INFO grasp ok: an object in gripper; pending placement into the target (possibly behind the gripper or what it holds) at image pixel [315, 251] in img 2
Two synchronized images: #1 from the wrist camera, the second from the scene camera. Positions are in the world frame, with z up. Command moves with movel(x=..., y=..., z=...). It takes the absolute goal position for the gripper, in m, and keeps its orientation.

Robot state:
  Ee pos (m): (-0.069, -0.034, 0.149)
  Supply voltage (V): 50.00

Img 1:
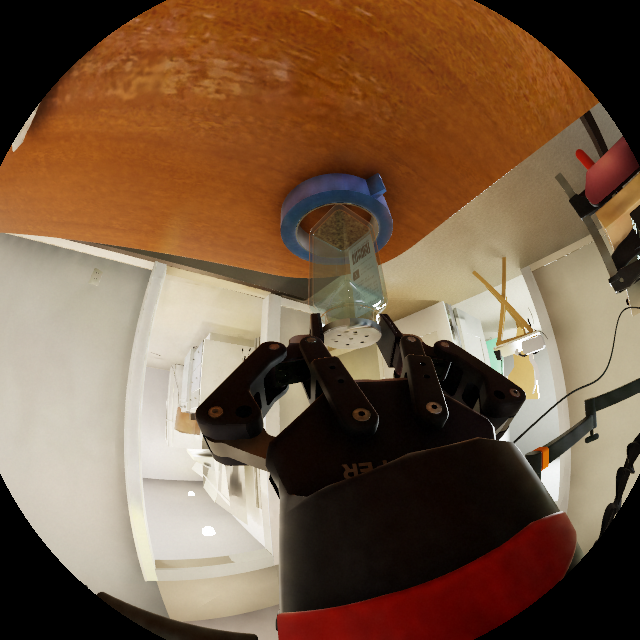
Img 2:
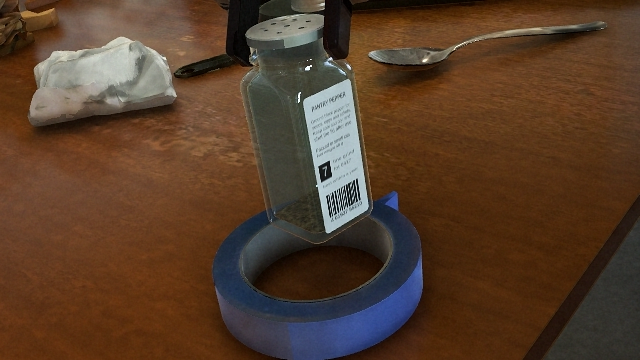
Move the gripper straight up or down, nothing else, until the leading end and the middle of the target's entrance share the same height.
movel(x=-0.069, y=-0.034, z=0.141)
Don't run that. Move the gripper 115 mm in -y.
movel(x=-0.069, y=-0.149, z=0.149)
